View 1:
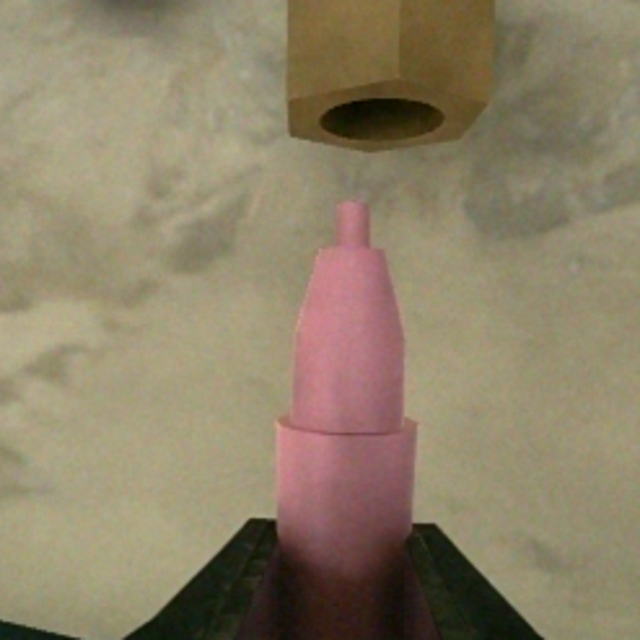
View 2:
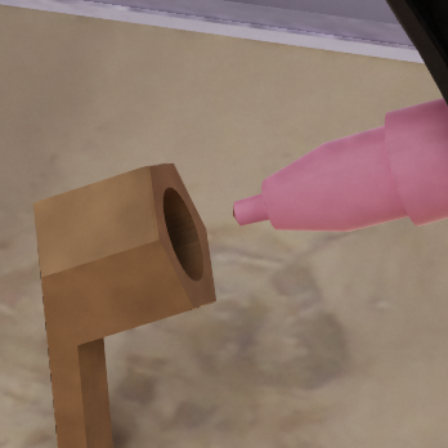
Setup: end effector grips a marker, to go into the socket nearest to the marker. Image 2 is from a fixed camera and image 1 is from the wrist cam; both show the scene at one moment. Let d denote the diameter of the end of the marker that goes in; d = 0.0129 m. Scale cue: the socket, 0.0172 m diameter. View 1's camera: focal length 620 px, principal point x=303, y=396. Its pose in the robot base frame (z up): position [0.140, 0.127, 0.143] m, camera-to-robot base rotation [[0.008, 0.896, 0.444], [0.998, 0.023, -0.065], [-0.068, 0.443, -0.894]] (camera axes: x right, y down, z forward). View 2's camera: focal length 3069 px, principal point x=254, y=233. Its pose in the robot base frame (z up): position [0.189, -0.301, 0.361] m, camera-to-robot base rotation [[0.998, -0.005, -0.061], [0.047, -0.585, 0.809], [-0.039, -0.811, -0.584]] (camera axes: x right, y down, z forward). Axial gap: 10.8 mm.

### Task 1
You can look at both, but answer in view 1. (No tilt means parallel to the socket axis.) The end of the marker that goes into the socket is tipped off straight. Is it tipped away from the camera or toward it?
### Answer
toward
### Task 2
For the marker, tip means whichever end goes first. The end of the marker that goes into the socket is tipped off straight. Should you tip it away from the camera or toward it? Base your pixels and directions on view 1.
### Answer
away
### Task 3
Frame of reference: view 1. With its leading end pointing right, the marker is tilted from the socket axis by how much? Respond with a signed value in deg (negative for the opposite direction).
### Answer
0.5
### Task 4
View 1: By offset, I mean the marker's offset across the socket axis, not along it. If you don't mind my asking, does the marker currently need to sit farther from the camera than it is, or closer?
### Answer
farther
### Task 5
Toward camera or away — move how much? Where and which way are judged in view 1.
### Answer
3.0 mm away from the camera.
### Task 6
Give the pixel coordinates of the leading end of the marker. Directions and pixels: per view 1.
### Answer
x=354, y=197
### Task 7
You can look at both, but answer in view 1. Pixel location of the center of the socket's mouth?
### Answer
x=381, y=121
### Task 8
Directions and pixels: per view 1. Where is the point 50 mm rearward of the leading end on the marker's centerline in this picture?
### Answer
x=343, y=547
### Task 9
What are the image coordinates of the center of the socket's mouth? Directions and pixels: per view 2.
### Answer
x=183, y=234
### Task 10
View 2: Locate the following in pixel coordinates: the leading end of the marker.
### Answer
x=232, y=215
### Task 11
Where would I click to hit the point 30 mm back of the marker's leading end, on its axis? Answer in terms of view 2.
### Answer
x=398, y=170
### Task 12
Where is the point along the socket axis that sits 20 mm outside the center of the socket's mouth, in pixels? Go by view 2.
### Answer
x=289, y=200
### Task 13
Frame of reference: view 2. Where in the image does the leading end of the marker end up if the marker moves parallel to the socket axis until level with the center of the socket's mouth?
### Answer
x=175, y=233
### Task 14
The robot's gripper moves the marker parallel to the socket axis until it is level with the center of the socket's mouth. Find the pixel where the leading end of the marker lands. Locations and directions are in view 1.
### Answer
x=356, y=114
